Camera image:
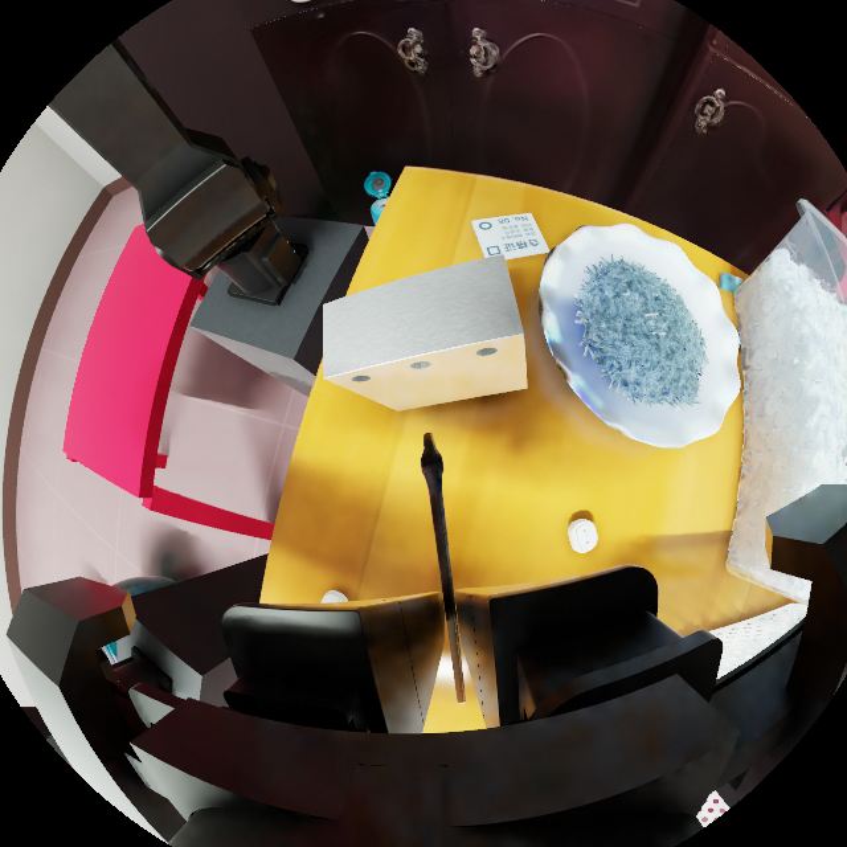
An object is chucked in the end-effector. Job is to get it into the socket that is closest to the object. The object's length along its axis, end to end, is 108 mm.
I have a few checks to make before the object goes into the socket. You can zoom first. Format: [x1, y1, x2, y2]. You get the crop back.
[320, 320, 540, 540]
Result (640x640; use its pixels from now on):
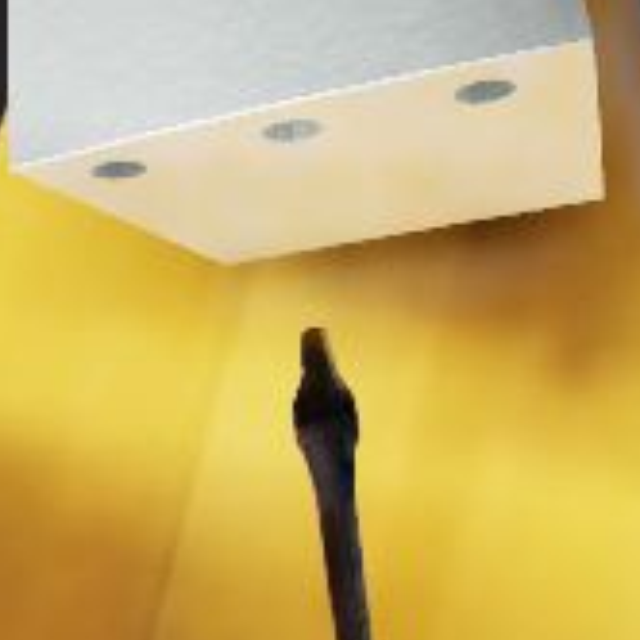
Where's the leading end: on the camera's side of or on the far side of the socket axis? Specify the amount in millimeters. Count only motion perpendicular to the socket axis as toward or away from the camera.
camera's side, 2 mm
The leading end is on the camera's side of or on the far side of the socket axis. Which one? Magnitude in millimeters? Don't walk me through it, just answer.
camera's side, 2 mm
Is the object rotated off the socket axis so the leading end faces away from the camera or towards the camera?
away
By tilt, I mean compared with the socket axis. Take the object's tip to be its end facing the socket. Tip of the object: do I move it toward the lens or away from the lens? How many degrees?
Toward the lens, 18°
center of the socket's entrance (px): (292, 131)
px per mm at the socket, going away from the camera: 2.2
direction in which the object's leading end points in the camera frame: [-0.11, -0.88, 0.47]
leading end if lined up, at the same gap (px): (315, 334)
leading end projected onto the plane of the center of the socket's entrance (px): (290, 126)
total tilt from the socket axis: 18 degrees
